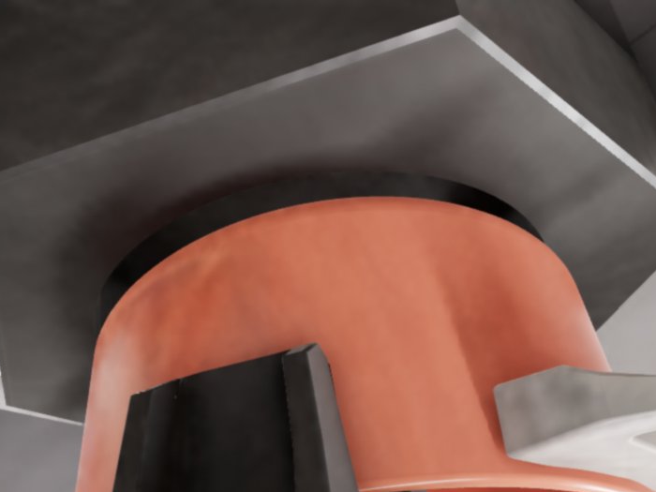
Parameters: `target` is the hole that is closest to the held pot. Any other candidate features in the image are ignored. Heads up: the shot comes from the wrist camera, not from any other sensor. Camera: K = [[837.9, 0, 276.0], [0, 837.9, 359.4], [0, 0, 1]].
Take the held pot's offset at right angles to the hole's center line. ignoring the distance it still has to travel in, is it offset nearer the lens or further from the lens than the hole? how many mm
nearer the lens, 10.1 mm

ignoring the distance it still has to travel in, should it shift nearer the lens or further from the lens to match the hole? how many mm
further from the lens, 10.1 mm

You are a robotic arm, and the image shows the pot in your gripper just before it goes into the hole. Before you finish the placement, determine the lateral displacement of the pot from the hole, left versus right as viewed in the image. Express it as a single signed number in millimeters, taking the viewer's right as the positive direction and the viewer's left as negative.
+1.4 mm
